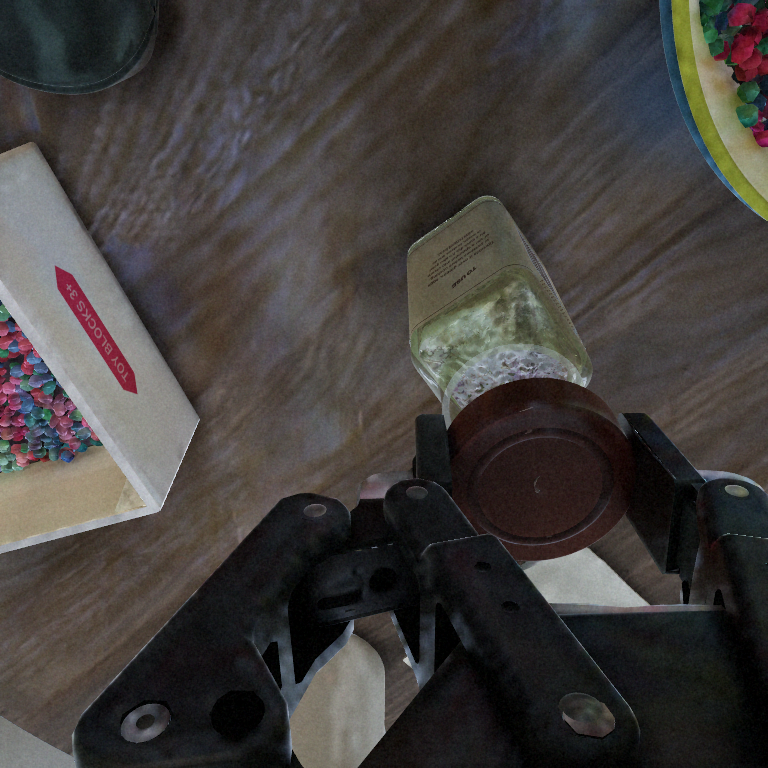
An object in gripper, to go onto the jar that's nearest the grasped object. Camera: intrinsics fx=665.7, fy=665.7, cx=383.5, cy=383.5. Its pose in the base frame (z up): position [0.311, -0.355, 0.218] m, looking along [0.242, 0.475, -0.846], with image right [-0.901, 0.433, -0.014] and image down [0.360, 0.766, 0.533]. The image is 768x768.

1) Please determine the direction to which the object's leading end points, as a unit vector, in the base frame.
[0.02, 0.04, -1.00]

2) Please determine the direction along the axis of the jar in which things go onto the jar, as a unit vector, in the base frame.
[0.00, 0.00, -1.00]

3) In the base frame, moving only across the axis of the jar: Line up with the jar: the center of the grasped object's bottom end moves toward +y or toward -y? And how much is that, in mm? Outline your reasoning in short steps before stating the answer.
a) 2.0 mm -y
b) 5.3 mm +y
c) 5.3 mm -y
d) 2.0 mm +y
Move to the right ≈ -0.6 mm, along [-0.99, 0.13, 0.00]
Move further from the camera ≈ -1.9 mm, along [0.13, 0.99, 0.00]
y: -0.6 × 0.13 + -1.9 × 0.99 = -2.0 mm
Answer: a

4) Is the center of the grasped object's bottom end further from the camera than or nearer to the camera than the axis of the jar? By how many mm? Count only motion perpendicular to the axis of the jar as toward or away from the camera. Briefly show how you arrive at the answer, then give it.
Leading end at (530,457), jar at (513,406)
Gap along the axis ≈ 20.2 mm
Pushed straight on, it lands at (517,411)
Its miss has a component of 5.8 px further from the camera
Scale that way ≈ 3.02 px/mm
Offset = 5.8 / 3.02 = 1.9 mm
Answer: 1.9 mm further

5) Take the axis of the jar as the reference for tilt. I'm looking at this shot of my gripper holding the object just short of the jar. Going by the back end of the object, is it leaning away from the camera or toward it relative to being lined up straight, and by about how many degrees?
Toward the camera, 2°

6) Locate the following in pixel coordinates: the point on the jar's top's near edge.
(497,346)

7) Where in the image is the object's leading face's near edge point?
(509,381)

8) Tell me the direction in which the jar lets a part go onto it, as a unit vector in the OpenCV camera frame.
[0.01, -0.53, 0.85]

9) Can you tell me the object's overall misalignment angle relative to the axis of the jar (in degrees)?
3
